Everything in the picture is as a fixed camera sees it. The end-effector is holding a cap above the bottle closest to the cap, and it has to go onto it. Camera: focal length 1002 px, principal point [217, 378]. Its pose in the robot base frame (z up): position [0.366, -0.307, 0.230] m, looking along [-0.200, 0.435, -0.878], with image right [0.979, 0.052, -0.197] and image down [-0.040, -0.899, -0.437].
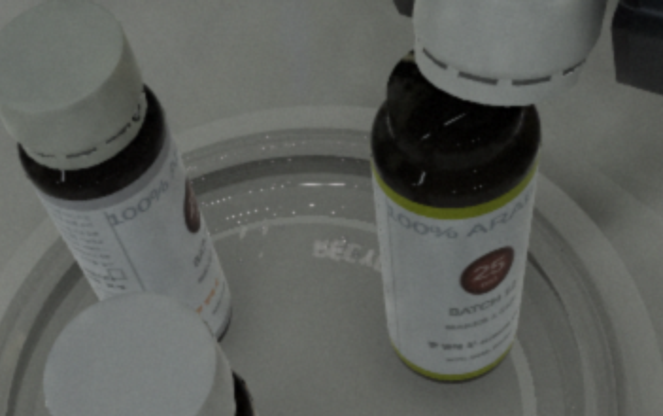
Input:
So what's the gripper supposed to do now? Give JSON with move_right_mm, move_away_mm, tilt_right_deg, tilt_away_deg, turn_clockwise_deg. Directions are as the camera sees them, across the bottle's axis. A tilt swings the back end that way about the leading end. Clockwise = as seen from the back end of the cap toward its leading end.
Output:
{"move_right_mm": -5.3, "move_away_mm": 3.5, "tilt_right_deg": -6, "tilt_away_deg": -15, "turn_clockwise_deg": 0}
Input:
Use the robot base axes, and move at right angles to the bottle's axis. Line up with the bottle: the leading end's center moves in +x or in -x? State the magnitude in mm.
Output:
-x, 4.9 mm
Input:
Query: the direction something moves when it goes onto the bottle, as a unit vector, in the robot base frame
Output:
[0.00, 0.00, -1.00]
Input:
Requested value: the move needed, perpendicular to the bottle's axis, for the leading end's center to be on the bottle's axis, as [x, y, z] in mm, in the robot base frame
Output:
[-4.9, 4.0, 0.0]
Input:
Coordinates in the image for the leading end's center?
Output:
[498, 57]
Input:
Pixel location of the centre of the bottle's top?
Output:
[454, 86]
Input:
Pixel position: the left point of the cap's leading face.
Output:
[413, 52]
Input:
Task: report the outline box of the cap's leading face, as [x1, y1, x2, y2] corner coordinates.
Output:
[414, 13, 584, 106]
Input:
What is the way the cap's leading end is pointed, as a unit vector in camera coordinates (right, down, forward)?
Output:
[0.04, 0.64, 0.76]
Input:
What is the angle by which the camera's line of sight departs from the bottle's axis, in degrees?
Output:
42°
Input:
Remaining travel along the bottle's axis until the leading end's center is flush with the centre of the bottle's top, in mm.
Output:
8.9 mm
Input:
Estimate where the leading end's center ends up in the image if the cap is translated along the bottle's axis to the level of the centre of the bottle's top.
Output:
[494, 106]
